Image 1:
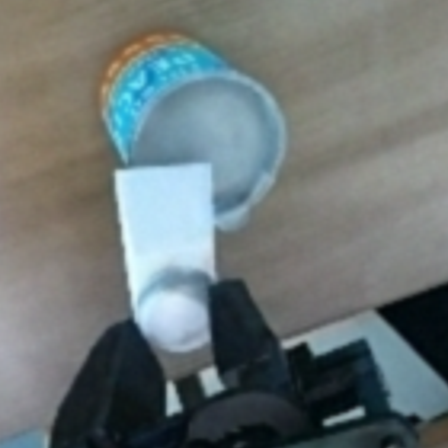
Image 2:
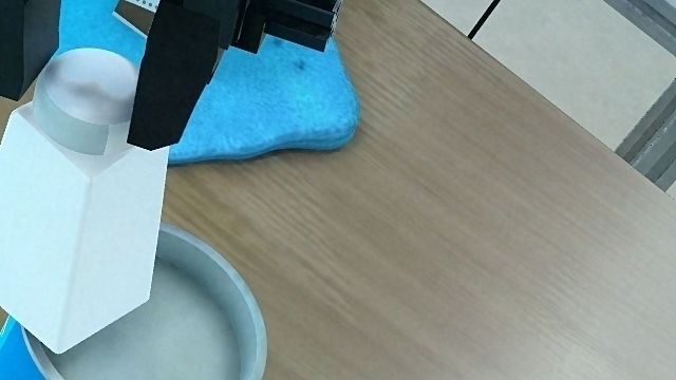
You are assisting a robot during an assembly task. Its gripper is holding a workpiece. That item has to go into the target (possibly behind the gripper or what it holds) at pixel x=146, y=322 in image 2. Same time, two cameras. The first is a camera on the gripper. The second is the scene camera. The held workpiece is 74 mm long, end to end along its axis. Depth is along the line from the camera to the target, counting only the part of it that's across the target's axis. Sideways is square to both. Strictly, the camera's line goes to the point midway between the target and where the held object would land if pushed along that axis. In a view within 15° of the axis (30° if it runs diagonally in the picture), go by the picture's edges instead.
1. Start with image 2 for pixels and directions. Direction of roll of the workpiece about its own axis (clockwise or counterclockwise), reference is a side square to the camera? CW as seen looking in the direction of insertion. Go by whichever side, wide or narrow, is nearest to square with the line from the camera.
Clockwise

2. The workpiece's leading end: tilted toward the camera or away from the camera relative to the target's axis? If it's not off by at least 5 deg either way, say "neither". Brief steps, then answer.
Leading end at (53, 284)
50 mm back along its center line: (86, 147)
If it were straight, that would be at (115, 168)
The difference has a component of 5.9 px away from the camera
At about 3.22 px/mm, that's 5.9 / 3.22 = 1.8 mm
Its rear end leans asin(1.8 / 50) = 2° that way, so its leading end points toward the camera
Answer: neither

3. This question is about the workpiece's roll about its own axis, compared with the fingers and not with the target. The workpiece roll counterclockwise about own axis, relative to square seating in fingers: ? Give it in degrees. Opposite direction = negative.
-25

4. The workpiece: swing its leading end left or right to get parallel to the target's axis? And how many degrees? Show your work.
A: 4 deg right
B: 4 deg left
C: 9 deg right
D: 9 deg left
Leading end at (53, 284)
50 mm back along its center line: (86, 147)
If it were straight, that would be at (115, 168)
The difference has a component of 35.2 px left
At about 4.31 px/mm, that's 35.2 / 4.31 = 8.2 mm
Its rear end leans asin(8.2 / 50) = 9° that way, so its leading end points right
Answer: D

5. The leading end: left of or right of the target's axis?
Left
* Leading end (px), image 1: (164, 202)
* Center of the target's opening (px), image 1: (208, 151)
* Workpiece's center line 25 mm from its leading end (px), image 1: (169, 235)
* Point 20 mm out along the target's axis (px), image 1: (224, 171)
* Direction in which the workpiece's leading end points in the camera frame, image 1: [-0.09, -0.44, 0.90]
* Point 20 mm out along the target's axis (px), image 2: (172, 280)
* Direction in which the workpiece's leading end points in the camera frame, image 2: [-0.26, 0.67, 0.69]
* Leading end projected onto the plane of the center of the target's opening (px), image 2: (47, 294)
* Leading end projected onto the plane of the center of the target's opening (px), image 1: (161, 197)

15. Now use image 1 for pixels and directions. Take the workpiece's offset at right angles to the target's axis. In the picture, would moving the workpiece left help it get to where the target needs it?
No

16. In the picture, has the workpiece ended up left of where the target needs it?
Yes

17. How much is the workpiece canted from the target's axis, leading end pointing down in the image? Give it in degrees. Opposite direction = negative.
-2

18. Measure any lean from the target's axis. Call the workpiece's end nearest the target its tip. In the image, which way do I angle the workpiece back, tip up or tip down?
Tip down

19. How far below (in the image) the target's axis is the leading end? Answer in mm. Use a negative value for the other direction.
17.9

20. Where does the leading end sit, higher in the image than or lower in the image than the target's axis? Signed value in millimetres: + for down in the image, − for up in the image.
17.9
